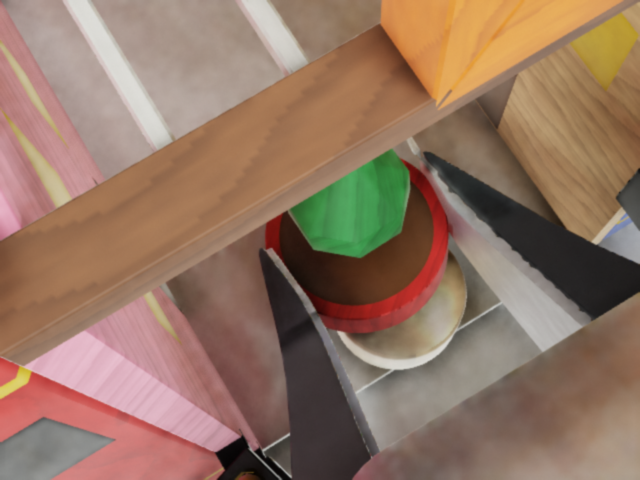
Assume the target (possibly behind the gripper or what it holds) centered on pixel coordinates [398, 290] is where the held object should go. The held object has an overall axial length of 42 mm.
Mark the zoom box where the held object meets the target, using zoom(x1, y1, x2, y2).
zoom(190, 100, 570, 480)
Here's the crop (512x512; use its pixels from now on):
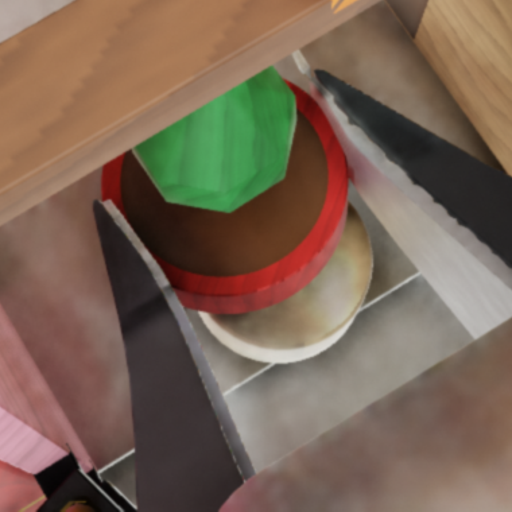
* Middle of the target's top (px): (280,256)
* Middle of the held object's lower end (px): (228,199)
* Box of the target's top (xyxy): [190, 169, 372, 346]
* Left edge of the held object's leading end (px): (111,204)
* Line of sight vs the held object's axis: 21°
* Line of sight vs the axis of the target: 13°
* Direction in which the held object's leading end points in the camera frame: [0.11, 0.36, 0.93]

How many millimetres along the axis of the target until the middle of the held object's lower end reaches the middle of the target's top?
Unclear when looking along the axis: roughly 0 to 22 mm. A look from the side would settle it.
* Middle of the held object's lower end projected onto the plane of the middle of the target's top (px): (228,207)

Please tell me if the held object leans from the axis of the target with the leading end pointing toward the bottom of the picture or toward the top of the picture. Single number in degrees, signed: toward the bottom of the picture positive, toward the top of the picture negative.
6

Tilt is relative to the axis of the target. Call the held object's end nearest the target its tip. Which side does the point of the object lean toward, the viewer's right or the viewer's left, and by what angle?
The viewer's right, 4°

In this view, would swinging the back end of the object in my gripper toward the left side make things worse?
Yes

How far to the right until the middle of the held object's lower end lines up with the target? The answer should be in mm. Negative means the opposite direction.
8.4

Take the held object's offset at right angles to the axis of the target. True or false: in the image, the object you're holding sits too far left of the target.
True

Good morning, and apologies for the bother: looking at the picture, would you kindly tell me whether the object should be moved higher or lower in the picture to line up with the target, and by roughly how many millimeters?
Lower, by 8.2 mm

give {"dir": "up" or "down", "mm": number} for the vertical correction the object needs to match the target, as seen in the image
{"dir": "down", "mm": 8.2}
